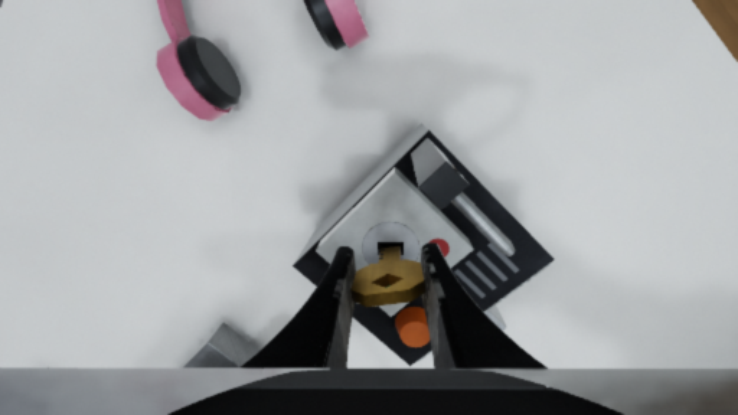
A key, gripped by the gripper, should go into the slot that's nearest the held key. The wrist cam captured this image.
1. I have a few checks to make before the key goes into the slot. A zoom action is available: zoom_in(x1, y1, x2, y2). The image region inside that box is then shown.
zoom_in(310, 180, 460, 330)
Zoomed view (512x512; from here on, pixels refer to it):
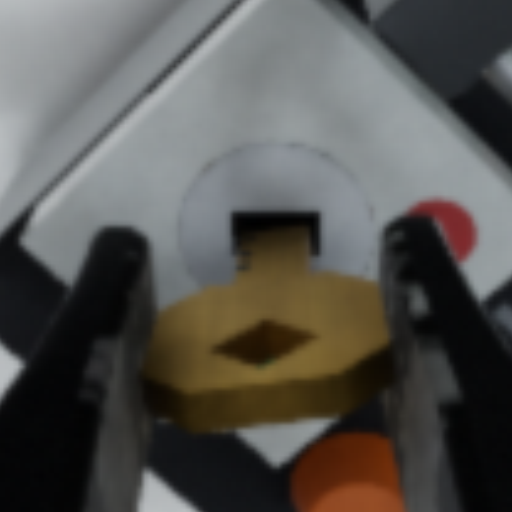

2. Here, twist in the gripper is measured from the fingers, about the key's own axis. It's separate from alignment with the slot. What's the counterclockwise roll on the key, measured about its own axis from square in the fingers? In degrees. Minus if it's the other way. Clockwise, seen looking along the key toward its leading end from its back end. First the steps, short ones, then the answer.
Across its leading end, its midline runs from (247, 239) to (305, 231)
Square in the fingers, that would run from (246, 235) to (306, 235)
So it's rolled about 8° counterclockwise
=> 8

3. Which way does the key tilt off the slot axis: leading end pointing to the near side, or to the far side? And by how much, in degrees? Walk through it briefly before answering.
Leading end at (276, 235)
50 mm back along its center line: (265, 387)
If it were straight, that would be at (267, 433)
The difference has a component of 43.7 px to the near side
At about 7.91 px/mm, that's 43.7 / 7.91 = 5.5 mm
Its back end leans asin(5.5 / 50) = 6° that way, so its leading end points to the far side
=> far side, 6 deg

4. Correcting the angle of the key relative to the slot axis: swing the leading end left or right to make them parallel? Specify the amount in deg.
left, 1 deg

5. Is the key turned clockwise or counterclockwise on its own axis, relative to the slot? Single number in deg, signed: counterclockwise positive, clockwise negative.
8

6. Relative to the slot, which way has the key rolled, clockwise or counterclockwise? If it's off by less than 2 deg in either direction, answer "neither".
counterclockwise

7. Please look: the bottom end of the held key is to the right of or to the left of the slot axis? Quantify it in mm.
right, 0.1 mm
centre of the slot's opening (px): (276, 234)
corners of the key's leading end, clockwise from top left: (245, 230), (304, 222), (307, 240), (248, 248)
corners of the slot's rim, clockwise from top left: (235, 216), (315, 216), (316, 252), (236, 252)
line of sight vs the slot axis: 25 deg
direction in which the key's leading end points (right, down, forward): [0.09, -0.21, 0.97]
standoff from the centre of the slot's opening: 0.4 mm
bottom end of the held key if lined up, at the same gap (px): (275, 235)
